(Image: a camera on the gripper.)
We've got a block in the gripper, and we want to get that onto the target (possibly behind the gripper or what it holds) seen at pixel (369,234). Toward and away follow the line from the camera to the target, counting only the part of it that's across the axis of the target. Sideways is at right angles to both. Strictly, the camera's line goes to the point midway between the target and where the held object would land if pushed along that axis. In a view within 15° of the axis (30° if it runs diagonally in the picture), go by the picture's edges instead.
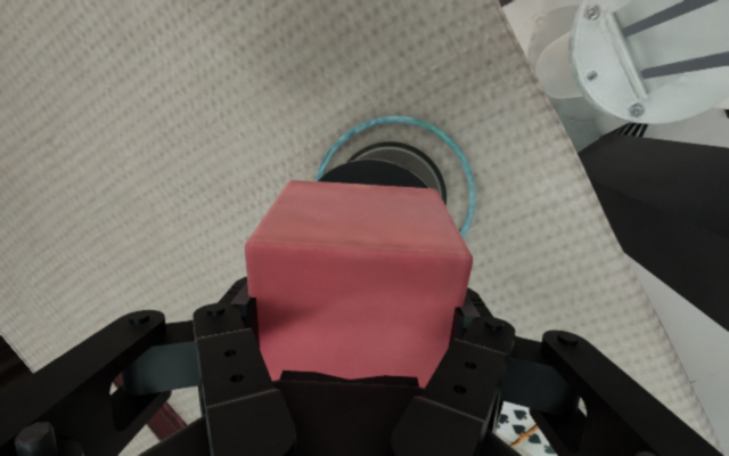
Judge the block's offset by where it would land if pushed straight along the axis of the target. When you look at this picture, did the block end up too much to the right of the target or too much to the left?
left

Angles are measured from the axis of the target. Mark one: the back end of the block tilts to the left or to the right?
right

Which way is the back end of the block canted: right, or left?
It's canted right.
